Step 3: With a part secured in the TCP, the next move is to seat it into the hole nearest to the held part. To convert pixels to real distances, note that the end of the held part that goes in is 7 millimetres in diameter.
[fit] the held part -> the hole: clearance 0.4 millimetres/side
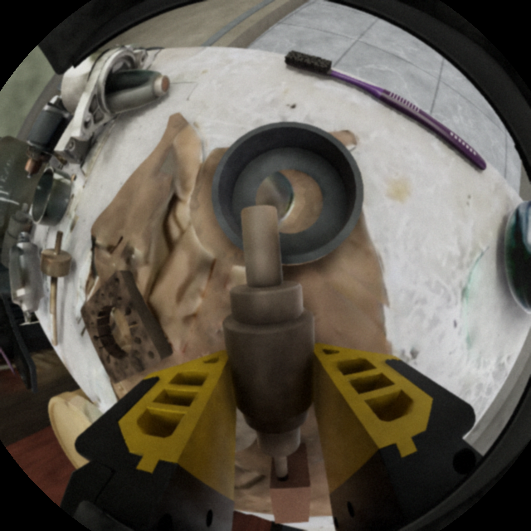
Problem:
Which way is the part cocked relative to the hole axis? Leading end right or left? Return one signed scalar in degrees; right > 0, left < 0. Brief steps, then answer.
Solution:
Leading end at (281, 473)
50 mm back along its center line: (276, 420)
If it were straight, that would be at (276, 415)
The difference has a component of 0.1 px right
At about 2.07 px/mm, that's 0.1 / 2.07 = 0.0 mm
Its tail end leans asin(0.0 / 50) = 0° that way
=> 0

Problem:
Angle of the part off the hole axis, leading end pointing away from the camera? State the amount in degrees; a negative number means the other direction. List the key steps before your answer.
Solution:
Leading end at (281, 473)
50 mm back along its center line: (276, 420)
If it were straight, that would be at (276, 415)
The difference has a component of 5.3 px towards the camera
At about 1.16 px/mm, that's 5.3 / 1.16 = 4.6 mm
Its tail end leans asin(4.6 / 50) = 5° that way, so its leading end points away from the camera
=> 5
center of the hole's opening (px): (282, 477)
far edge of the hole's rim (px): (282, 472)
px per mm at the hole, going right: 1.7
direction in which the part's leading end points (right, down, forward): [0.08, 1.00, 0.05]
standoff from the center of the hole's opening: 1.6 mm
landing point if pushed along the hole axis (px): (281, 474)
